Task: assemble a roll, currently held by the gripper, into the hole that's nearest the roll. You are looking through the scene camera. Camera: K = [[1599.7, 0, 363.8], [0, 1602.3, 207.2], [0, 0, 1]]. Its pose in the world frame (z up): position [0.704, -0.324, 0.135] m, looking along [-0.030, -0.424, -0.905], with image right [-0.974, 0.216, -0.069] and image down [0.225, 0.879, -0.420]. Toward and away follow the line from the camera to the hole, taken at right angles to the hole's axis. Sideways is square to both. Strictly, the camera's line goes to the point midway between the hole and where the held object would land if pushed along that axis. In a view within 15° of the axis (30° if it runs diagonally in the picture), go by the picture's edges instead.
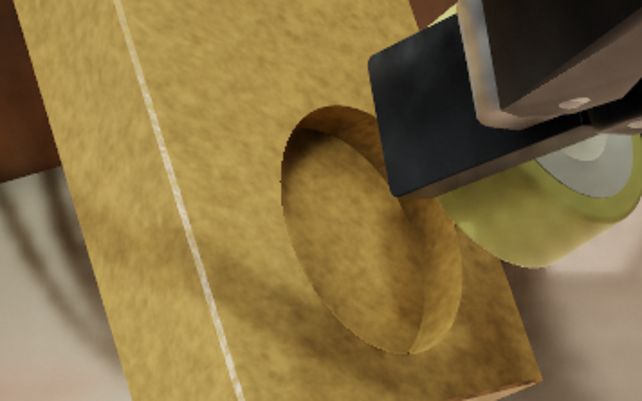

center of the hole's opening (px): (374, 227)
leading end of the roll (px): (486, 148)
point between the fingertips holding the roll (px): (490, 141)
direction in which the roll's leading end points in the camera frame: [-0.61, 0.45, 0.65]
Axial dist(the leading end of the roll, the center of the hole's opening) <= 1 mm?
no
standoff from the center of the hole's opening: 27 mm
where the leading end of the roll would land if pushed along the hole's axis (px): (374, 212)
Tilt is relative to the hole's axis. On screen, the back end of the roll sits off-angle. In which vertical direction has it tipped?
Up
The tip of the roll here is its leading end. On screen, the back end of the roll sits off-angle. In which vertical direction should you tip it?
Down
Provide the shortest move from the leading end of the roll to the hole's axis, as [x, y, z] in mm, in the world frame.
[0.6, 2.8, 0.2]
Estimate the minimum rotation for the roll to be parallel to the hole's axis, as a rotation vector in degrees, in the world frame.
[-3, -1, -3]
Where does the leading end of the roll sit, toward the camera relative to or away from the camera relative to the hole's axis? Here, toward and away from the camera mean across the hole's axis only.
away
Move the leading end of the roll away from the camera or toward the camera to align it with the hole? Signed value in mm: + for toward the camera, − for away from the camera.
2
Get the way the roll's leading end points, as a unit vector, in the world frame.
[0.68, -0.02, -0.73]
